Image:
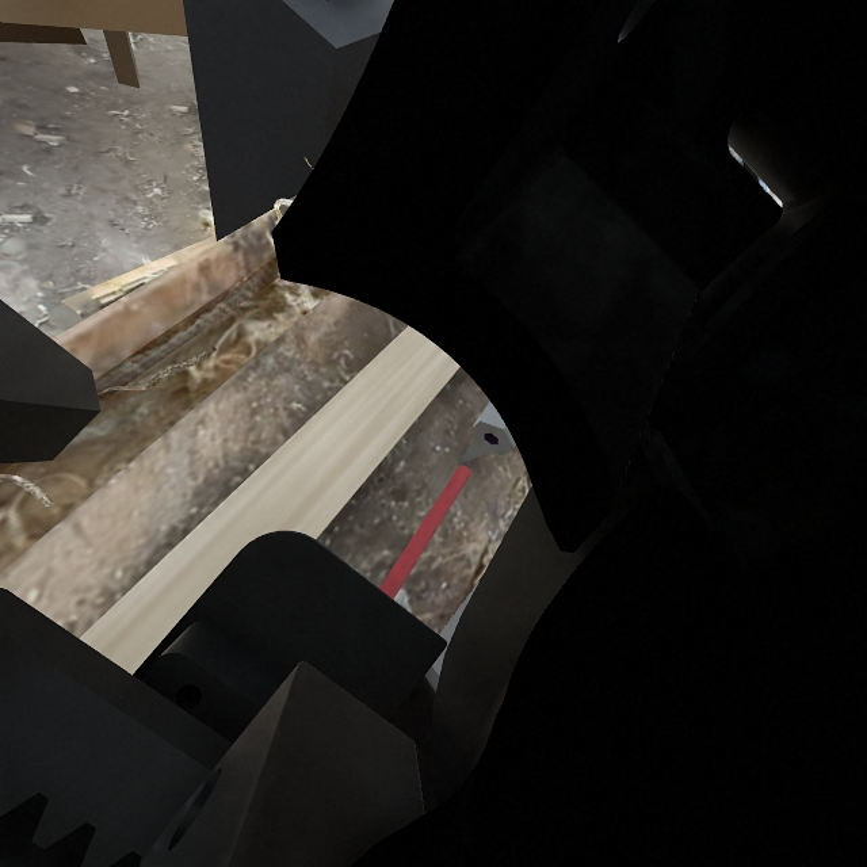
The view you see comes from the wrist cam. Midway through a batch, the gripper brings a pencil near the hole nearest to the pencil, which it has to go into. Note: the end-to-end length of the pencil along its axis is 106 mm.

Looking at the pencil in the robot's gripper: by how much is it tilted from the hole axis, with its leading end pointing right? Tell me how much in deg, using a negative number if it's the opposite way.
-1

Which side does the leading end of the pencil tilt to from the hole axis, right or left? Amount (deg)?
Left, 1°

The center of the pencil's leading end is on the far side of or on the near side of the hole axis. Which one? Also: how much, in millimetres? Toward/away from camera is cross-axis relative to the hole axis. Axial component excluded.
Near side, 3.6 mm

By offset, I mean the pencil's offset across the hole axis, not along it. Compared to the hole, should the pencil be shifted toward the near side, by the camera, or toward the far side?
Toward the far side, 3.6 mm.

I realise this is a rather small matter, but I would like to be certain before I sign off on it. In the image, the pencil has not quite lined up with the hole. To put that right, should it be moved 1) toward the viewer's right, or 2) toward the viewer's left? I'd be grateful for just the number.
1

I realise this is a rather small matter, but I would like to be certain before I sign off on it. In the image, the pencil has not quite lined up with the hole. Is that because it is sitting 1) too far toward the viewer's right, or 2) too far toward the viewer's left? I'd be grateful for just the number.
2

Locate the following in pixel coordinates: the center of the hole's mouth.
(491, 438)

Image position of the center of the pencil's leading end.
(465, 470)

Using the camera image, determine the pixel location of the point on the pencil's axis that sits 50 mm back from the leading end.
(394, 581)

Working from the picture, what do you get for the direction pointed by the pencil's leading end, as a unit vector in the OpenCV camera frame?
[0.51, -0.69, 0.51]

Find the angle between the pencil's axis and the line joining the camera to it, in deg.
61°

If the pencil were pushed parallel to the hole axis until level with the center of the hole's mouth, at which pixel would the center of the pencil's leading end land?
(489, 432)

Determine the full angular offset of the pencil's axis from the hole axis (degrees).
1°
